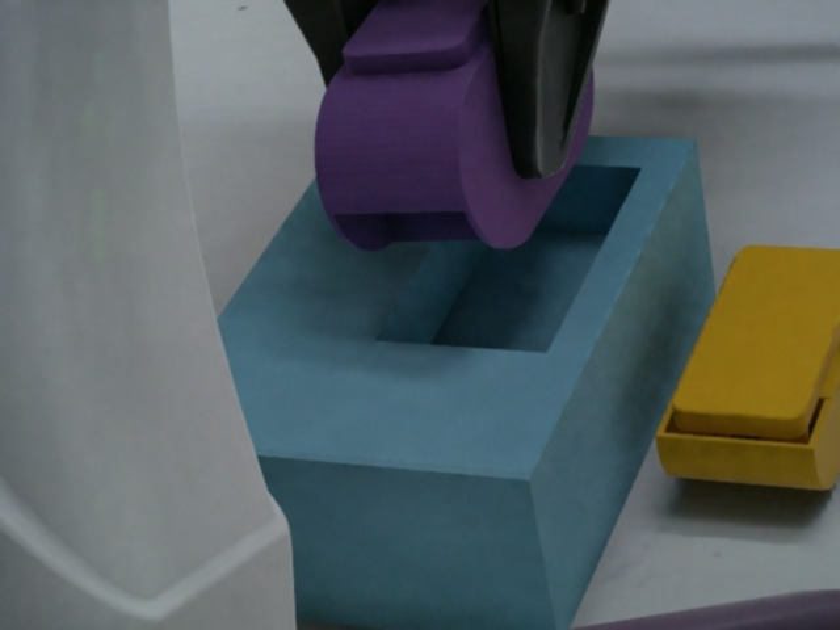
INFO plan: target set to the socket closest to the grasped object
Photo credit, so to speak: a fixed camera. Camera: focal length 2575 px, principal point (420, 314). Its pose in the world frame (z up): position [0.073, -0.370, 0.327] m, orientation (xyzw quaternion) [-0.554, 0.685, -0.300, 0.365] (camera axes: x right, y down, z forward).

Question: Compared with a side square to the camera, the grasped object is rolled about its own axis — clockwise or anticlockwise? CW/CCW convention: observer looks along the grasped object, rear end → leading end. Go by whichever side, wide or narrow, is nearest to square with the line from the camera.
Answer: Clockwise

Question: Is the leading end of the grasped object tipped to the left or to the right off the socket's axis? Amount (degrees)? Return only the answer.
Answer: Right, 8 degrees

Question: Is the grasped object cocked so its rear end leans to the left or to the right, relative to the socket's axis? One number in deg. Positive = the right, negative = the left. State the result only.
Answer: -8

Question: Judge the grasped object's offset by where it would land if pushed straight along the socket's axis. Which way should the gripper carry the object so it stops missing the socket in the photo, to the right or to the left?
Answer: It should carry it to the right.

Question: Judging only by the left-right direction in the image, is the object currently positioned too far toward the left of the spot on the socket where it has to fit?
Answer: Yes

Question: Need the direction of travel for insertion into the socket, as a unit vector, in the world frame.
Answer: [0.00, 0.00, -1.00]

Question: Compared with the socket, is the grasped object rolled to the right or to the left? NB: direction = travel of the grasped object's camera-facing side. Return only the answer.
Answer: Left

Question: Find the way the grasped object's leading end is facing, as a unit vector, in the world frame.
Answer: [-0.03, -0.14, -0.99]

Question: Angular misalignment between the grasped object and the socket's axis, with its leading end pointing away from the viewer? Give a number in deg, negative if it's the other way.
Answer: -1

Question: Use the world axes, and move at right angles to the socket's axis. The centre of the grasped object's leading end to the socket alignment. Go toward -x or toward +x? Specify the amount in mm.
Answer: -x, 2.4 mm

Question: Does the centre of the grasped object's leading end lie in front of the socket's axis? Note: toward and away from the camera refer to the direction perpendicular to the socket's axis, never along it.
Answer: No

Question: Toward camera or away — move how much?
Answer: 2.2 mm toward the camera.
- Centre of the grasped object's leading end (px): (486, 196)
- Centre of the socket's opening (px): (513, 251)
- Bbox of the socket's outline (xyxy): [375, 160, 642, 352]
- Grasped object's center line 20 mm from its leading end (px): (457, 113)
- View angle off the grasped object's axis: 60 degrees
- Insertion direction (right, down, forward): [0.17, 0.82, 0.55]
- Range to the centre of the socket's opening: 52.9 cm
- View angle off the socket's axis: 57 degrees
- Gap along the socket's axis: 12.8 mm
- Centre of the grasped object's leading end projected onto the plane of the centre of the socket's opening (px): (496, 248)
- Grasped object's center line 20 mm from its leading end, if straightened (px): (471, 111)
